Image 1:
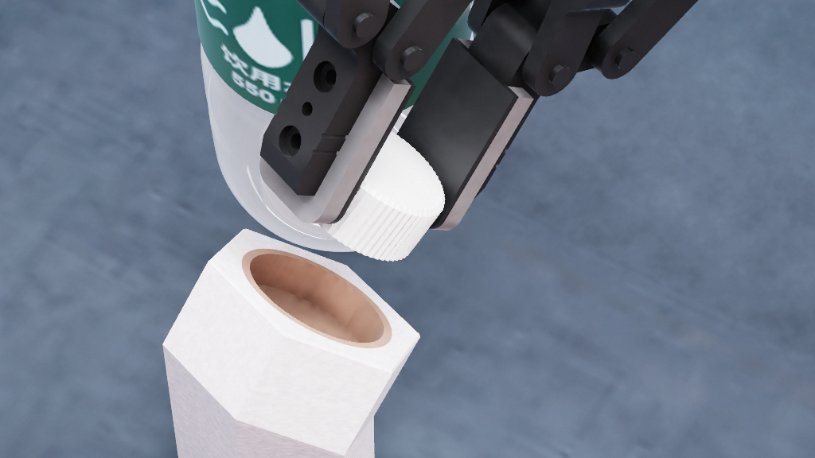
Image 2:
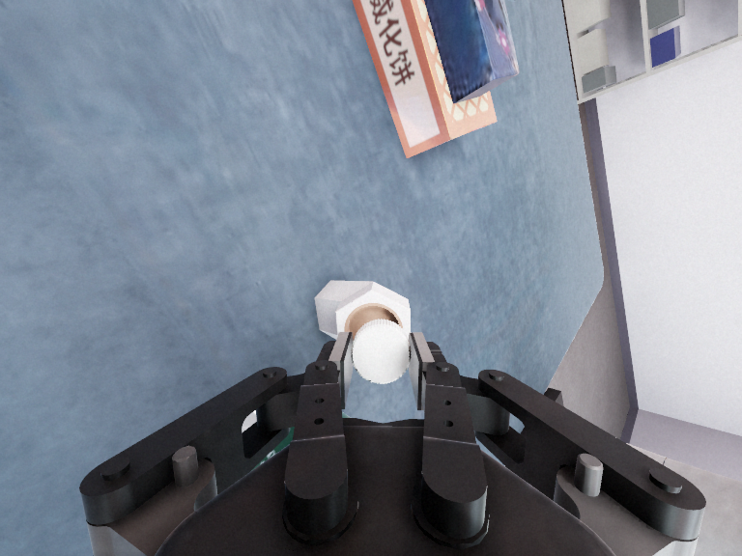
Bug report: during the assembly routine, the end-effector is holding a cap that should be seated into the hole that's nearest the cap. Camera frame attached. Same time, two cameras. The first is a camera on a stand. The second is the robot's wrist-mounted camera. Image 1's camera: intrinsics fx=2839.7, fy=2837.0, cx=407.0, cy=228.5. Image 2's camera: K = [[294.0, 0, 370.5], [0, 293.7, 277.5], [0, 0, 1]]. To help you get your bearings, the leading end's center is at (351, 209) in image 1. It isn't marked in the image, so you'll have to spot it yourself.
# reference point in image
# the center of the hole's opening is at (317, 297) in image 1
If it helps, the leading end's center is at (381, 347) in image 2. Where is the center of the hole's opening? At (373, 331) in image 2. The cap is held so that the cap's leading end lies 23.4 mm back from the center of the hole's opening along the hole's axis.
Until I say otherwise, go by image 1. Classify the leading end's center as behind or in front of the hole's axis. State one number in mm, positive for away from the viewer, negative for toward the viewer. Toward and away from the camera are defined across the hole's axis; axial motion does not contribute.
-4.6
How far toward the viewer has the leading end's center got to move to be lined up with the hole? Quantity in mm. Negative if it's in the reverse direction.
-4.6
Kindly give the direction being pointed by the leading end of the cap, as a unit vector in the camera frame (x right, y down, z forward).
[-0.55, 0.70, 0.44]
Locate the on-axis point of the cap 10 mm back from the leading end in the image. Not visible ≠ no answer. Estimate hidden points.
(377, 176)
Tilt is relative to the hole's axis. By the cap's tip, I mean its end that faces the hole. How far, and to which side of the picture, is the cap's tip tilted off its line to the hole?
7° to the left
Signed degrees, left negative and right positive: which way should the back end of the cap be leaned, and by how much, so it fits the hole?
-7°
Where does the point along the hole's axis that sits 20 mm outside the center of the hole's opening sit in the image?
(359, 222)
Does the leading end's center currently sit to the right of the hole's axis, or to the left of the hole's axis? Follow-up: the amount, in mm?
Left, 2.9 mm
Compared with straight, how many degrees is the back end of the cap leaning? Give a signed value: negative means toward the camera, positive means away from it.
-7°
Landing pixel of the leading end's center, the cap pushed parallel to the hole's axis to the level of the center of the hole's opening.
(301, 298)
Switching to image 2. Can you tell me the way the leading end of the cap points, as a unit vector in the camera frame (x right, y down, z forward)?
[0.04, -0.04, 1.00]
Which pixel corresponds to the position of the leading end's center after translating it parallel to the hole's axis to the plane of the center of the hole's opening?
(382, 330)
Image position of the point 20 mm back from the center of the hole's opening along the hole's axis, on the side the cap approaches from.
(371, 345)
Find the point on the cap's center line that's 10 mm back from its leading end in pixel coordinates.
(380, 352)
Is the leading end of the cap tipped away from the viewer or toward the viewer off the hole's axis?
Away
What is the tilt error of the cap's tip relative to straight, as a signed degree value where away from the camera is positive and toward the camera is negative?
+10°
